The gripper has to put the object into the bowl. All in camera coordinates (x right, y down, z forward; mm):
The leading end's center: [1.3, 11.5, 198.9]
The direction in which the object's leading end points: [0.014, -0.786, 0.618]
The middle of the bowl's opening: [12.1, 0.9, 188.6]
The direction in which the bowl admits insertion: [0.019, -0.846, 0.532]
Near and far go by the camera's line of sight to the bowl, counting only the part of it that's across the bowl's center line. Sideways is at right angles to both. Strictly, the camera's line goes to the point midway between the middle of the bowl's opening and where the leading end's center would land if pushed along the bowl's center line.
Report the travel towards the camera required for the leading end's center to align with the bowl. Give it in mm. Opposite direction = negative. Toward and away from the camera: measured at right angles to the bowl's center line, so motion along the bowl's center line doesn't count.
14.1
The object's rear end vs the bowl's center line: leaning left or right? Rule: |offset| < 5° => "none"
none
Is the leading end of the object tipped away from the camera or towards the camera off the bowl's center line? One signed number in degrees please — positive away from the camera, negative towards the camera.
6
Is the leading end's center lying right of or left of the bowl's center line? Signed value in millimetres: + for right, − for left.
-11.1
